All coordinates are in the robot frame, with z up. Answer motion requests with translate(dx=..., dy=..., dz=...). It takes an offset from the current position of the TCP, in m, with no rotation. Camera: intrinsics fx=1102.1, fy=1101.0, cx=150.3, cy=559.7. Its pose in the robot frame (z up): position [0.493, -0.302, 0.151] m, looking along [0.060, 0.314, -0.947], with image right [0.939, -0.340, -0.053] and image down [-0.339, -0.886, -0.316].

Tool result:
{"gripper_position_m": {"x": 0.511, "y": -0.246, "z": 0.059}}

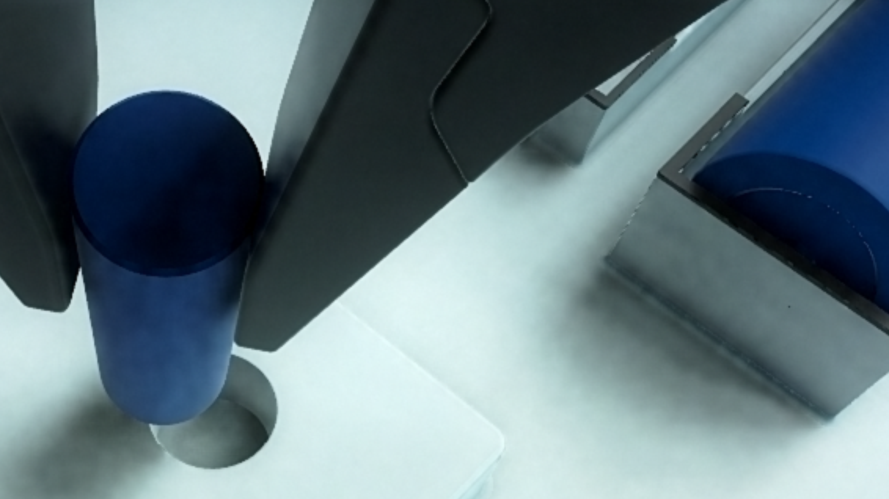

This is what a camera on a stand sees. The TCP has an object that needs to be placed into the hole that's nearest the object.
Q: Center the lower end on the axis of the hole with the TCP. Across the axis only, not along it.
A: translate(dx=0.005, dy=-0.004, dz=0.000)
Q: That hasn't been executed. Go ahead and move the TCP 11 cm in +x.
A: translate(dx=0.110, dy=0.000, dz=0.000)
